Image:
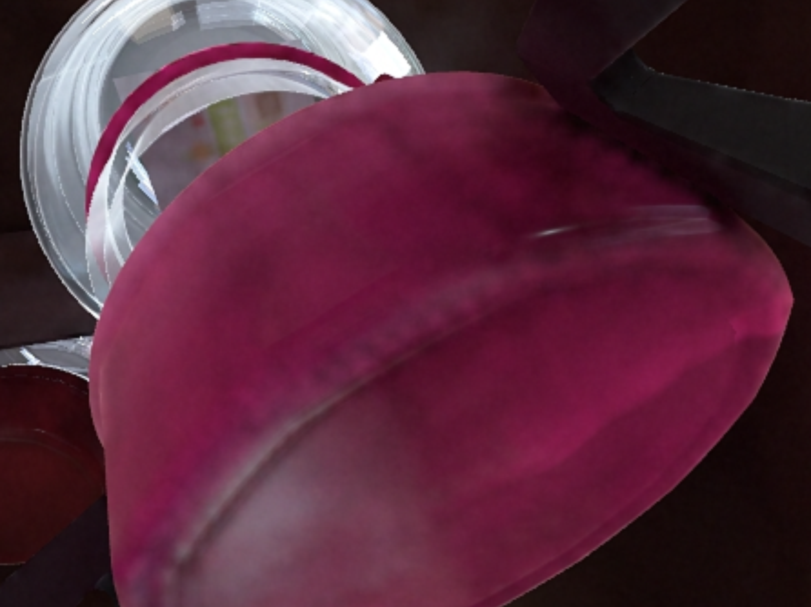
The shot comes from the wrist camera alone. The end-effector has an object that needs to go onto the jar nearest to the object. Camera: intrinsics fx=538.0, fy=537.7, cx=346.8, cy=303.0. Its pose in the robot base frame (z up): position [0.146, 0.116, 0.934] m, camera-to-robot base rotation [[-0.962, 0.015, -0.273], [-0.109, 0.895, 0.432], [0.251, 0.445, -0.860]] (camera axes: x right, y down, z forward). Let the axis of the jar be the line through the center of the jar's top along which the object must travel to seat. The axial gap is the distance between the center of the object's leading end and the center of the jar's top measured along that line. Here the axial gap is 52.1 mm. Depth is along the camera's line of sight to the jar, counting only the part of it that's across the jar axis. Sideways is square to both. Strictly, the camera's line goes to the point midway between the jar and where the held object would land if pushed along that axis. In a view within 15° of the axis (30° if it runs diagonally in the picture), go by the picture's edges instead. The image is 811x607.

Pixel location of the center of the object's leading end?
[391, 354]
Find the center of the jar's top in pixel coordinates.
[280, 263]
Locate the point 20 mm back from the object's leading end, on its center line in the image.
[438, 433]
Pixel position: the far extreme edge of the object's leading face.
[436, 469]
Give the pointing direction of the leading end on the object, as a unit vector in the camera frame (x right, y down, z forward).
[-0.36, -0.62, 0.70]
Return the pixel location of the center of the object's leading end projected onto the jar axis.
[318, 365]
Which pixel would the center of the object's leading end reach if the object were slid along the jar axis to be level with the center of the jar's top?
[332, 257]
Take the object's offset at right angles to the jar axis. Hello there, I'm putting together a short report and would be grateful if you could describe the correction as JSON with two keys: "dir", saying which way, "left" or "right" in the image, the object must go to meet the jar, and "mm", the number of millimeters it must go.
{"dir": "left", "mm": 13.8}
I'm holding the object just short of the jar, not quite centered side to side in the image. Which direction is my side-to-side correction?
Leftward.
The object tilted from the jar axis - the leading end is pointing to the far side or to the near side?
near side
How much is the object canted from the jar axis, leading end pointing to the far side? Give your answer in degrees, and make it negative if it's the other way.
-14.9
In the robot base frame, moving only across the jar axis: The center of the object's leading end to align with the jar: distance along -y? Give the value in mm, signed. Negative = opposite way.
-1.8
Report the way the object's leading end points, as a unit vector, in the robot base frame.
[0.14, -0.21, -0.97]
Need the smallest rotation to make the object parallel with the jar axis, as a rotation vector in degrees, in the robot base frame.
[12, 8, 0]
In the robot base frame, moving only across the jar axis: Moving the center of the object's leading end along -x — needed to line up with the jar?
no
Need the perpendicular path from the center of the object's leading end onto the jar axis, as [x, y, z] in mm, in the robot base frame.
[14.8, 1.8, 0.0]
